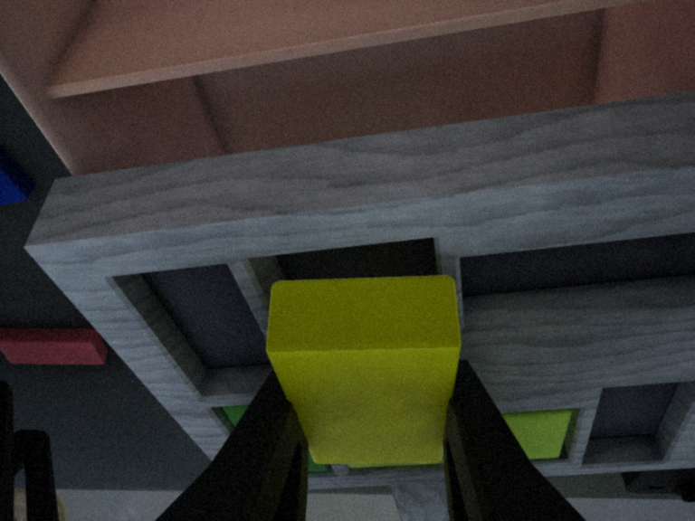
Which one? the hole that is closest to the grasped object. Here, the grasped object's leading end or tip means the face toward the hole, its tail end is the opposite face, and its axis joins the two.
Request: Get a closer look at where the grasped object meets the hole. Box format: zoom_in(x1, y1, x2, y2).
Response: zoom_in(210, 131, 600, 521)
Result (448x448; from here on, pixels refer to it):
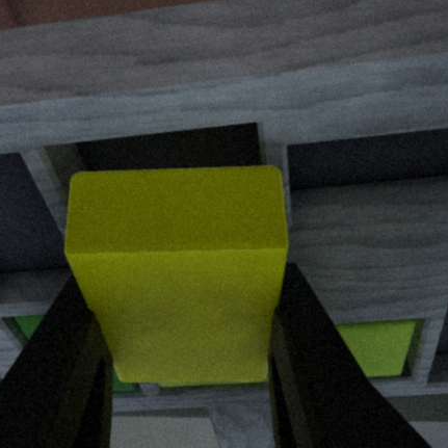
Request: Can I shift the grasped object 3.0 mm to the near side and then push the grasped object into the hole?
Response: Not yet. That move goes the wrong way. Tilt the grasped object's tail end 6 degrees to the near side, pivoting on its leading end. Turn it 6 degrees counterclockwise, as seen from its tail end. Move the grasped object 3.0 mm to the far side. Then slide it straight in.
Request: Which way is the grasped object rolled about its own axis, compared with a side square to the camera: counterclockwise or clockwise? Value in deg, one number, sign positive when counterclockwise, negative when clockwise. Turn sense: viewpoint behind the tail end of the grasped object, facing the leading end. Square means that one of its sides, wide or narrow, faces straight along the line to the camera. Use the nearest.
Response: +2
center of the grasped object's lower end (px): [184, 257]
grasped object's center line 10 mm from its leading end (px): [185, 313]
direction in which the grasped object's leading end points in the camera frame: [0.01, -0.83, 0.55]
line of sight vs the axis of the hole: 58 degrees
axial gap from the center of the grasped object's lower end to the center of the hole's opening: 3.3 mm
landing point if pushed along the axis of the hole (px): [184, 240]
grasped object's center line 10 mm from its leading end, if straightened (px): [185, 310]
